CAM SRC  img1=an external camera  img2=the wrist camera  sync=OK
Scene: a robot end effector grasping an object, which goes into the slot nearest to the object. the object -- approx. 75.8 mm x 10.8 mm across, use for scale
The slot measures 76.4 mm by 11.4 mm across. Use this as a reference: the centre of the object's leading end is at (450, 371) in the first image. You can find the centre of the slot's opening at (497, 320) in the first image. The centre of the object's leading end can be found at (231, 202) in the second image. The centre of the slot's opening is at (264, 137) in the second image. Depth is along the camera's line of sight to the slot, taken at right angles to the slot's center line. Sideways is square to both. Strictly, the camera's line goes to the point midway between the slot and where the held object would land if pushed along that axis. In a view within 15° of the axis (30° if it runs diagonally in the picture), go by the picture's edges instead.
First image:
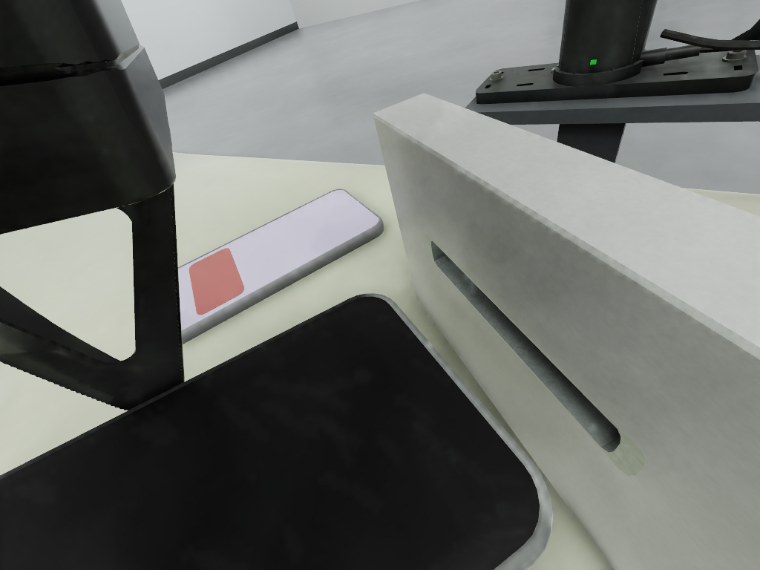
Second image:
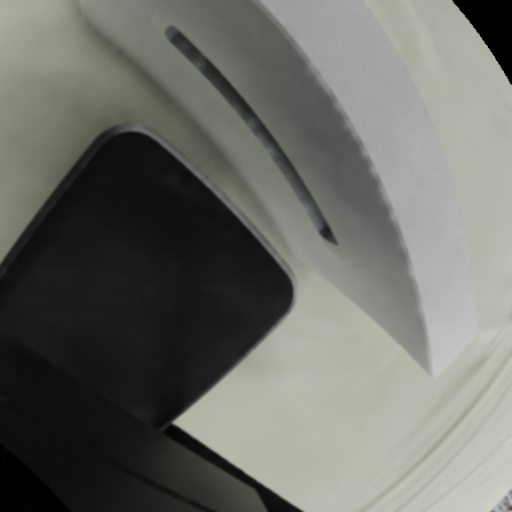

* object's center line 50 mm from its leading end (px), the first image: (267, 484)
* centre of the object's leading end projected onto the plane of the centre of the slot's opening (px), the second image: (280, 159)
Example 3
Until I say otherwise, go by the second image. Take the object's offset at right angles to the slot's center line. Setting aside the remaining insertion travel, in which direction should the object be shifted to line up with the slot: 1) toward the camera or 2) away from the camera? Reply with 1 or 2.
1
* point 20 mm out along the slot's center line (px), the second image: (213, 182)
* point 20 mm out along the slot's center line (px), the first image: (435, 351)
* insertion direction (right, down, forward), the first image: [0.90, -0.42, 0.12]
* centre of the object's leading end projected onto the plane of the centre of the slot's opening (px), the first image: (514, 338)
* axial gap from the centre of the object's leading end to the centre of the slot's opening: 19.6 mm
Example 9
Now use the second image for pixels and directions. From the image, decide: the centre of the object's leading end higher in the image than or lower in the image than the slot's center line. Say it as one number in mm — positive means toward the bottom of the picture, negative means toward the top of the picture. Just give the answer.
7.2
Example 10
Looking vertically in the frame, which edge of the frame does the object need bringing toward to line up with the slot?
The top edge
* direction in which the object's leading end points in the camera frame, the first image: [0.87, -0.44, 0.24]
